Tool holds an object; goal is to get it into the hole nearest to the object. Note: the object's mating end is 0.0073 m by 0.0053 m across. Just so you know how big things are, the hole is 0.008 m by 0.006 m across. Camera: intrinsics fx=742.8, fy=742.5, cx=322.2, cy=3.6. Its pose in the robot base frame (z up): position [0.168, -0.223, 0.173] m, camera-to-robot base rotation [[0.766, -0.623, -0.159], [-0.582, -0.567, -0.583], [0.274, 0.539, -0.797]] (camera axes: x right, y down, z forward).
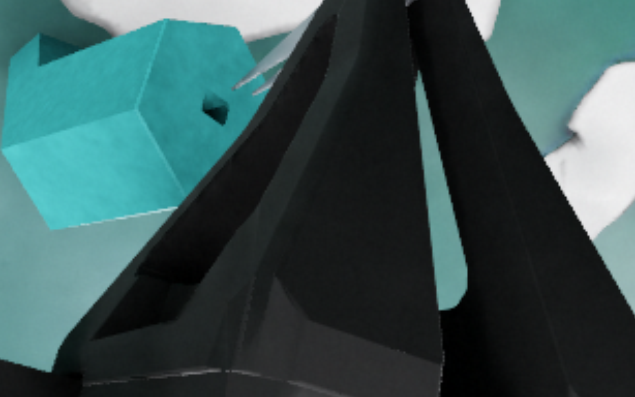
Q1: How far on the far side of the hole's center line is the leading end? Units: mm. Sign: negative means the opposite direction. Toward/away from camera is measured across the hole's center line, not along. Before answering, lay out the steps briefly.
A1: Leading end at (242, 91), hole at (215, 107)
Gap along the axis ≈ 2.9 mm
Pushed straight in, it lands at (233, 94)
Its miss has a component of 20.4 px away from the camera
Scale that way ≈ 2.9 px/mm
Offset = 20.4 / 2.9 = 7.0 mm
Final answer: 7.0

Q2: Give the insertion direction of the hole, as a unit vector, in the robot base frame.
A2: [-0.87, 0.00, -0.49]

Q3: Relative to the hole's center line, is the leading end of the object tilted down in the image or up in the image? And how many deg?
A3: down, 11 degrees

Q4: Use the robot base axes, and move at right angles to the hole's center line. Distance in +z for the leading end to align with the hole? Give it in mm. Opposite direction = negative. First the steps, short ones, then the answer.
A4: Move down in the image ≈ 1.8 mm, along [-0.38, -0.65, 0.66]
Move away from the camera ≈ -7.0 mm, along [0.32, -0.76, -0.56]
z: 1.8 × 0.66 + -7.0 × -0.56 = 5.1 mm
Final answer: 5.1

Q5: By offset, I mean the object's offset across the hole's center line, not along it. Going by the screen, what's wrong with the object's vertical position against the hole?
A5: It's high

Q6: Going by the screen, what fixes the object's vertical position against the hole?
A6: Bring it lower

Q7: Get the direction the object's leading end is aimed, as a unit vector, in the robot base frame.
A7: [-0.78, -0.36, -0.52]

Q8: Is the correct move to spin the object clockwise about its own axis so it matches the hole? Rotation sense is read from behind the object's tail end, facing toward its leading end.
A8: yes

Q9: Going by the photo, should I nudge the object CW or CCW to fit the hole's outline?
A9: Nudge it 10° CW.

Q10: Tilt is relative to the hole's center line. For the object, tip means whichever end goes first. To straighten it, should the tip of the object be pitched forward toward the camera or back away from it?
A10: The tip should be pitched forward toward the camera.

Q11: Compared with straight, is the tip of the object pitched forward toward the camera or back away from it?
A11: The tip is pitched back away from the camera.
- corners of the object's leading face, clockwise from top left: (231, 87), (254, 93), (254, 96), (230, 90)
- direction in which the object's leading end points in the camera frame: [-0.53, 0.41, 0.74]
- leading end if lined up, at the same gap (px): (225, 104)
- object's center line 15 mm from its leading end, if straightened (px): (293, 77)
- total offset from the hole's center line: 7.2 mm
